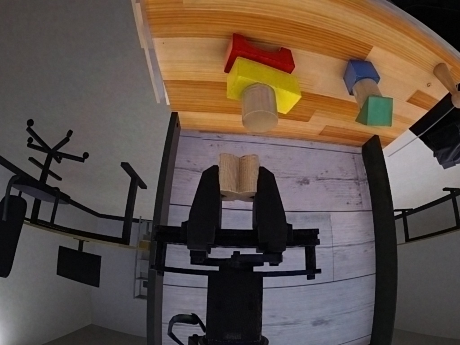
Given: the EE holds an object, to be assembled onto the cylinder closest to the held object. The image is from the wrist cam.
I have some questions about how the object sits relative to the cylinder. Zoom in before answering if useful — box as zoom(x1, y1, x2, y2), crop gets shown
zoom(180, 90, 310, 220)
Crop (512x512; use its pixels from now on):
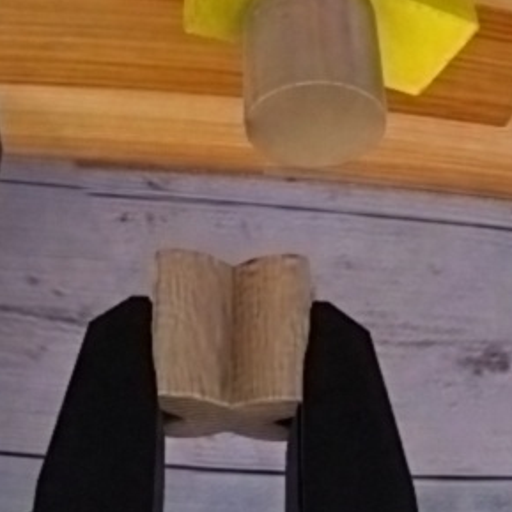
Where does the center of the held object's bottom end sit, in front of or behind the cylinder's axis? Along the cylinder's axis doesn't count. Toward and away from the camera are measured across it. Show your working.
Leading end at x=231, y=284, cylinder at x=316, y=128
Gap along the axis ≈ 35.7 mm
Pushed straight on, it lands at x=233, y=119
Its miss has a component of 10.6 px toward the viewer
Scale that way ≈ 3.03 px/mm
Offset = 10.6 / 3.03 = 3.5 mm
Answer: in front
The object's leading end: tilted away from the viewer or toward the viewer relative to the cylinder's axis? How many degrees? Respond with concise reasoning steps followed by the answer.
If it were straight, the object would be seen about 64° from end-on
It's seen about 65° from end-on
Its rear end leans 65 - 64 = 1° away from the viewer, so its leading end points toward the viewer
Answer: toward, 1°
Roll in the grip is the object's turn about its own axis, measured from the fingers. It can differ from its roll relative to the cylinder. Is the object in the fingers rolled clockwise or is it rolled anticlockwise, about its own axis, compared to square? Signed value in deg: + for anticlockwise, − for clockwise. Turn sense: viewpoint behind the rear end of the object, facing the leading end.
0
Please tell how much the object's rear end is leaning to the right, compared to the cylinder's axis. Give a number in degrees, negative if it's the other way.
0
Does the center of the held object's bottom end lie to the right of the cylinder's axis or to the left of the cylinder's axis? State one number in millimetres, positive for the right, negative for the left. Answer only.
-16.1
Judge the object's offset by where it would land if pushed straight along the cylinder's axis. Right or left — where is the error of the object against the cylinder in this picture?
Left
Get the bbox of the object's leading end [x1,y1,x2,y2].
[154, 247, 311, 315]
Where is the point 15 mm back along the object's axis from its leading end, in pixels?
x=229, y=365
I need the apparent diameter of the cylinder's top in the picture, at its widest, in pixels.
145 px
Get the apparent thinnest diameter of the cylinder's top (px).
85 px
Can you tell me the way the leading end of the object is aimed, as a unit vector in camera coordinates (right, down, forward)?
[0.04, -0.92, 0.38]
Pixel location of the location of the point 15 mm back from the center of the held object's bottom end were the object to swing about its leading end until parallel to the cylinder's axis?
x=229, y=365
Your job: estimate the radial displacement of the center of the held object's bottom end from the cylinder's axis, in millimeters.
16.5 mm
